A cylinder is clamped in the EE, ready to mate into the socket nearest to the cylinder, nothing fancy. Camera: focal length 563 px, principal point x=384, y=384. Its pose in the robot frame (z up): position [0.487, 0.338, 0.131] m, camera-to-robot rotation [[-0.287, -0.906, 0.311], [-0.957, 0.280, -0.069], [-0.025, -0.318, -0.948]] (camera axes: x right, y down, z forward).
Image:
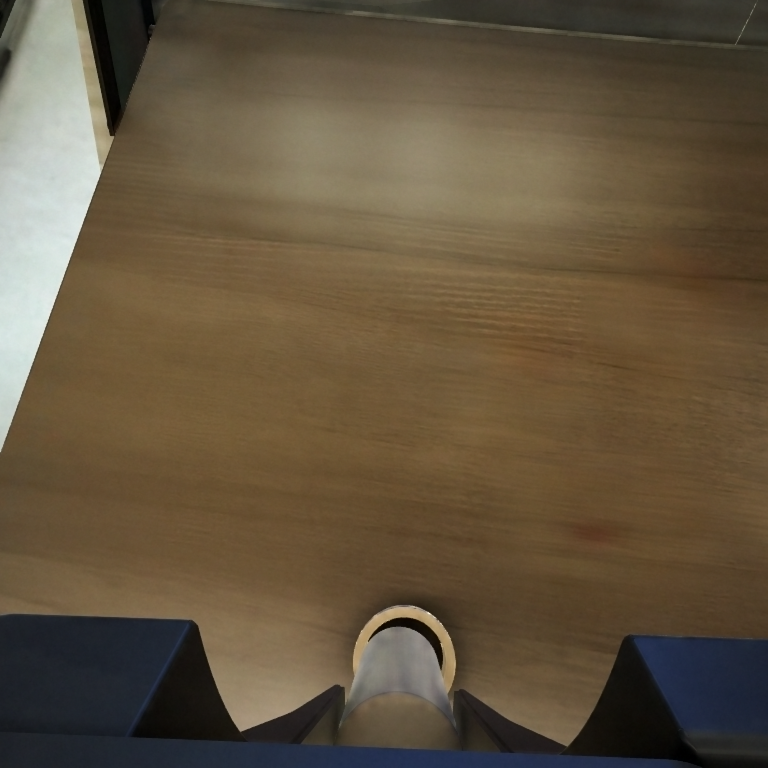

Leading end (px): x=398, y=668
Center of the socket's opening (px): x=404, y=661
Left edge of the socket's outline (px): x=362, y=661
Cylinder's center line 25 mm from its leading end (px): x=398, y=687
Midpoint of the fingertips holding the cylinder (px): x=394, y=701
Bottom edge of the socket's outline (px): x=404, y=708
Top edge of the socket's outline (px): x=403, y=617
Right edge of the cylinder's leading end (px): x=438, y=669
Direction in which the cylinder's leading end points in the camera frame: [0.03, 0.25, 0.97]
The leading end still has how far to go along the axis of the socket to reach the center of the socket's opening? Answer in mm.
Hard to tell when looking along the axis: roughly 4 to 30 mm. A look from the side would help.
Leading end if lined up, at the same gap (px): x=404, y=667
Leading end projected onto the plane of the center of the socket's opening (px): x=398, y=662
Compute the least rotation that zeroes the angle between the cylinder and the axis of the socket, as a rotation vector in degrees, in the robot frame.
[1, 4, 0]
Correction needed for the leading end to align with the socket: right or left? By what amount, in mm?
Right, 2 mm
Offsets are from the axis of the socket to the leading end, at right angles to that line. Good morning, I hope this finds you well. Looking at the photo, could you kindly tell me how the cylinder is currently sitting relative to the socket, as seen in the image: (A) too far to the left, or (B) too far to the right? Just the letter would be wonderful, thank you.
A
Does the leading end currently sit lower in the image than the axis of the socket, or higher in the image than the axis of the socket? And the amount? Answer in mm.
0 mm
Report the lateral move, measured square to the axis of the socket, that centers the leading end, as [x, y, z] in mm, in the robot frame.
[-0.2, -2.1, 0.0]
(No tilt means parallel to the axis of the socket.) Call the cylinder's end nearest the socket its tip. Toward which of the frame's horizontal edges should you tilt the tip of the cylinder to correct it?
Toward the bottom edge
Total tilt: 4°
